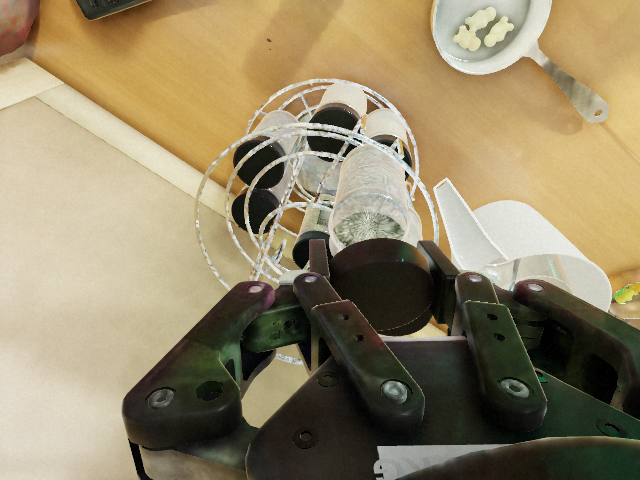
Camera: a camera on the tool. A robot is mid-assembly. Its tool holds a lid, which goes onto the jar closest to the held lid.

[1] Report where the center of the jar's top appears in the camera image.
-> (368, 229)

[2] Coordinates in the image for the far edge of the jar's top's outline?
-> (367, 262)

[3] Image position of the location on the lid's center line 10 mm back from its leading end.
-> (378, 294)

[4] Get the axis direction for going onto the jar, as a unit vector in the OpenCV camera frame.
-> [0.14, -0.57, 0.81]

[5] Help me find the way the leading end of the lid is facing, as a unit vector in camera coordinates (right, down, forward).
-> [-0.03, -0.66, 0.75]

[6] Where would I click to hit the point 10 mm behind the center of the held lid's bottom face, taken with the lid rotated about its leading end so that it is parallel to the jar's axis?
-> (375, 292)

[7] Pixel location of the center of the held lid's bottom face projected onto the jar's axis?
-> (365, 285)

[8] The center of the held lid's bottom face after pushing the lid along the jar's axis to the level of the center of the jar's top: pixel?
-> (376, 221)

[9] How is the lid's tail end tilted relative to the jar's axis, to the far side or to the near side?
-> Far side

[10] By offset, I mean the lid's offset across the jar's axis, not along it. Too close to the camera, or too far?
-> Too close.

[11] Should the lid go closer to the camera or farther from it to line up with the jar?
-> Farther

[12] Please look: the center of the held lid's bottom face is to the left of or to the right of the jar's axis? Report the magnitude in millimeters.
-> Right, 4.0 mm

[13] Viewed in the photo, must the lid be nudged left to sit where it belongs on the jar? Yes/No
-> Yes

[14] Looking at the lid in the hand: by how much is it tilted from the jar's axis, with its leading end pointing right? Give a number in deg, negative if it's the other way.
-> -9.2

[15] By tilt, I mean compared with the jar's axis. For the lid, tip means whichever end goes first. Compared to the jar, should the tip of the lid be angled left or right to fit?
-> Right.

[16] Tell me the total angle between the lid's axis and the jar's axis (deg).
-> 11.5°
